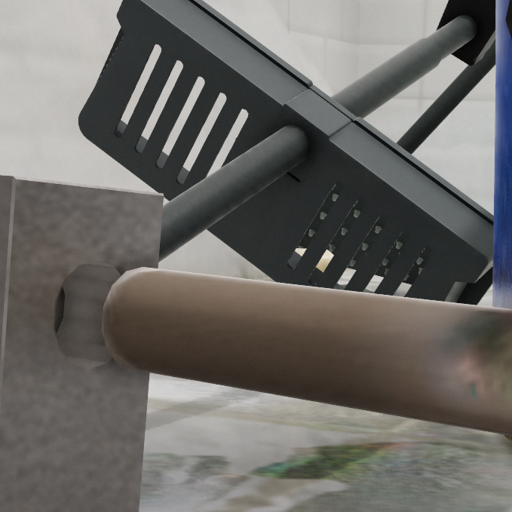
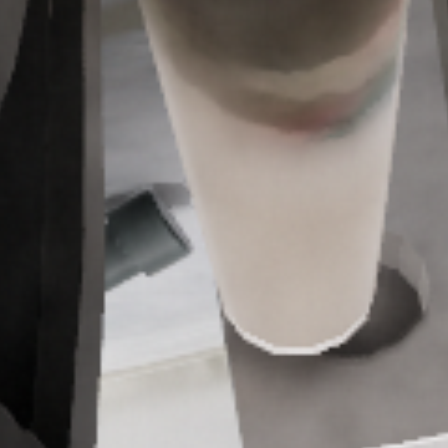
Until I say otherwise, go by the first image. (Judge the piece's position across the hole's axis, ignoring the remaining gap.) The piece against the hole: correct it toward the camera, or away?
toward the camera

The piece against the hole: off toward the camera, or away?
away
